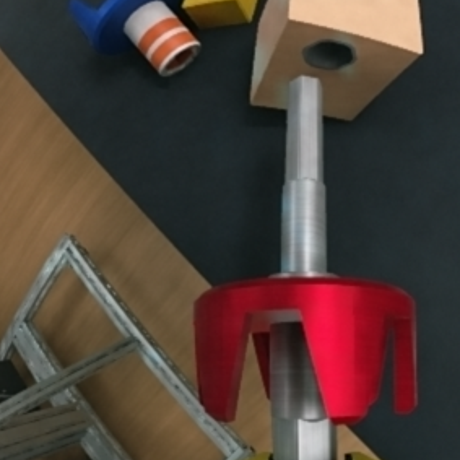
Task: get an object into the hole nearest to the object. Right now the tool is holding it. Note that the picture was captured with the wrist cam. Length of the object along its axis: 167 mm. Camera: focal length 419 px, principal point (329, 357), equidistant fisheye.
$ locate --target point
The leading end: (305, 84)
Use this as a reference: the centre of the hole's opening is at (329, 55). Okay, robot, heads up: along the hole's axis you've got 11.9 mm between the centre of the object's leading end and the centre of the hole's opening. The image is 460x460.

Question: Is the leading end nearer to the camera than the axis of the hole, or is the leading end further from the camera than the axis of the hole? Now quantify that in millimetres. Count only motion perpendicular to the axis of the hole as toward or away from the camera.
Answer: Further, 0.5 mm
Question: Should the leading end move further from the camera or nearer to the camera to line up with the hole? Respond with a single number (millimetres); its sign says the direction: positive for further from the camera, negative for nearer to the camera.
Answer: -0.5
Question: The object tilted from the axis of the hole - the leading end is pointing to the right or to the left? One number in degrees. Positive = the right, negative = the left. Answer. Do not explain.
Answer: -1
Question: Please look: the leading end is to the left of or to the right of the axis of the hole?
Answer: Left
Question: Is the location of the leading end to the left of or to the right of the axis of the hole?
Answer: Left
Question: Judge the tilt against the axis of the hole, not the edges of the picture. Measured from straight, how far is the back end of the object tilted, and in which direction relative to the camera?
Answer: 6°, toward the camera
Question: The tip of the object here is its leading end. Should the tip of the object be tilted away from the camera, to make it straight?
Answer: No
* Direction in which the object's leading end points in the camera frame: [-0.01, -1.00, 0.02]
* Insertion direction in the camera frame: [0.02, -1.00, -0.08]
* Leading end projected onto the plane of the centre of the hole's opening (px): (306, 55)
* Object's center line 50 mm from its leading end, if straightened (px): (299, 232)
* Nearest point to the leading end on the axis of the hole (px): (328, 83)
